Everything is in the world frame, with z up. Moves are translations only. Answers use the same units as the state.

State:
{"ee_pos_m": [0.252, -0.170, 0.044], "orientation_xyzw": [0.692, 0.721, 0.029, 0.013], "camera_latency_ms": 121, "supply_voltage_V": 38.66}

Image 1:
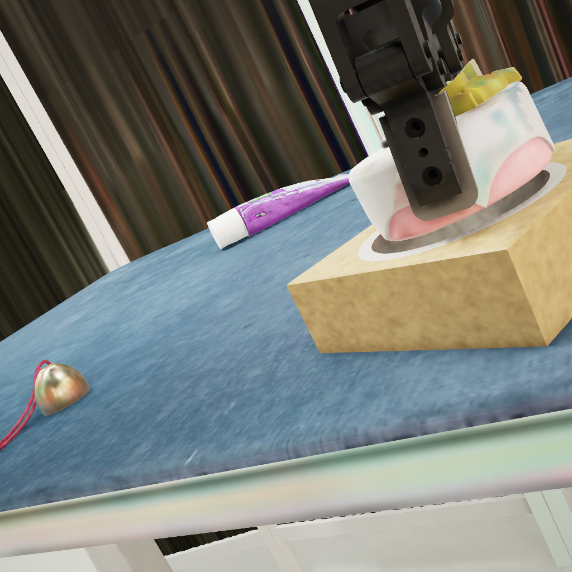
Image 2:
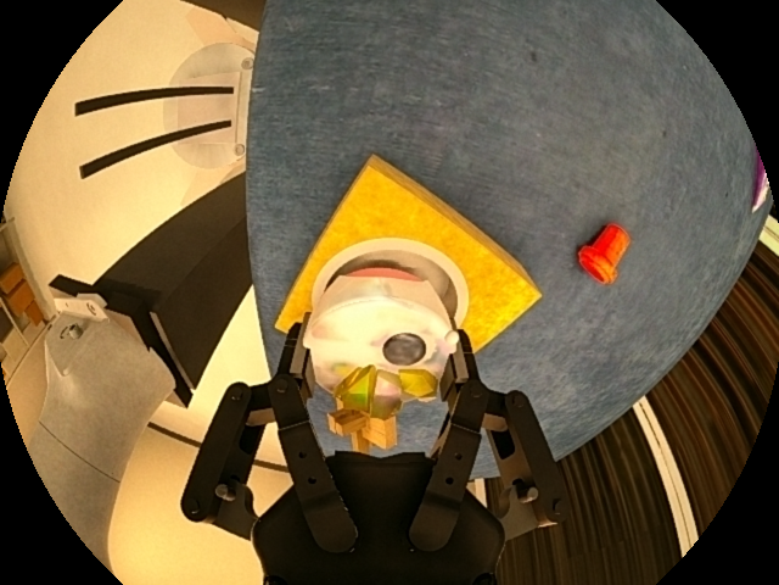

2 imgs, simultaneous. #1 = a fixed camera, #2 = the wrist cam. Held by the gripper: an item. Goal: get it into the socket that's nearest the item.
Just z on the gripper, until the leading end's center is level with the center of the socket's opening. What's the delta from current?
[0.000, 0.000, -0.004]

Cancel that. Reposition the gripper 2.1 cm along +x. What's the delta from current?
[0.021, 0.000, 0.000]
